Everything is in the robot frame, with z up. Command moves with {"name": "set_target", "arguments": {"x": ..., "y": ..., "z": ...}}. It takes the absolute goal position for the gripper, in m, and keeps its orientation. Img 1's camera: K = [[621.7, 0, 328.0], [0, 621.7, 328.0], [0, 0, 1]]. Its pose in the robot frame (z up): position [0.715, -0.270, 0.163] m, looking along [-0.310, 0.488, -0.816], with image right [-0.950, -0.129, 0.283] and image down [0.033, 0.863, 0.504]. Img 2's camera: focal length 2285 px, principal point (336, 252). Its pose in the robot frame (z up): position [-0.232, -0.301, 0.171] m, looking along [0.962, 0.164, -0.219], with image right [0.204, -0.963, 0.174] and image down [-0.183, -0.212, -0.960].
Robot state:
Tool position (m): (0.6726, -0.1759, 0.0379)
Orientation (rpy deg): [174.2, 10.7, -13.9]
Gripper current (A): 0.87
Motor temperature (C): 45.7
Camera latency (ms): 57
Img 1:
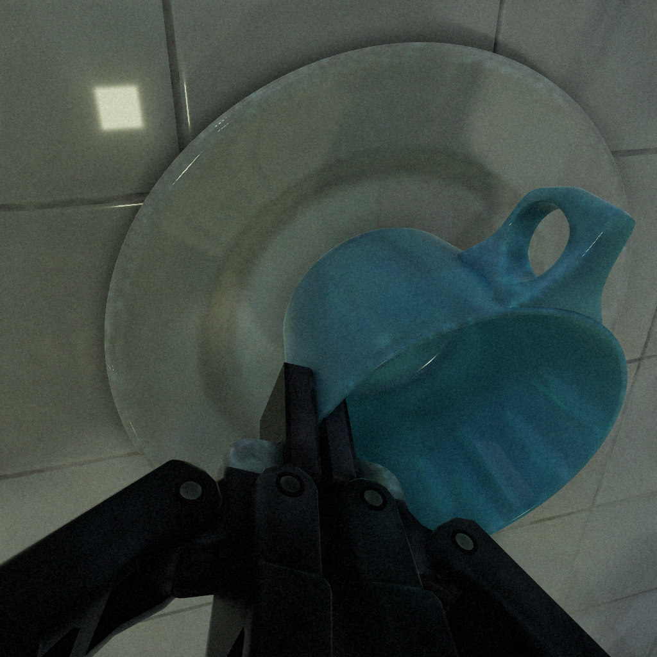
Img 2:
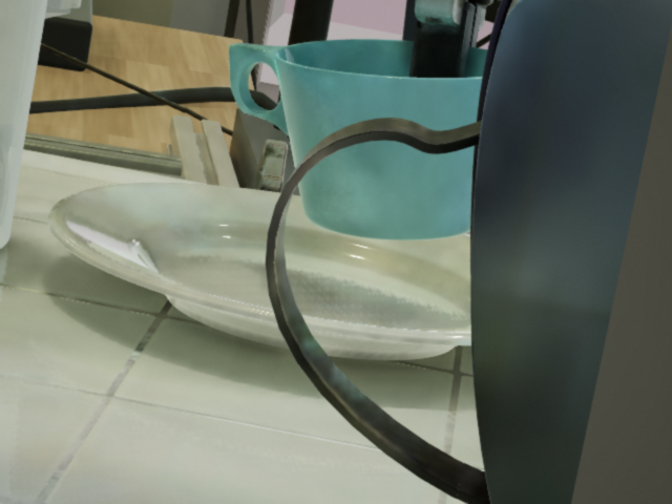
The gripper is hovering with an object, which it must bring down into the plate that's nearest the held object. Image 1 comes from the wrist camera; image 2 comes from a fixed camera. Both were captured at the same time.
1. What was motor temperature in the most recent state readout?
45.7 C
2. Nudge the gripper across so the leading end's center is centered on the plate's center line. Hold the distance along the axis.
{"name": "set_target", "arguments": {"x": 0.6567, "y": -0.1556, "z": 0.0379}}
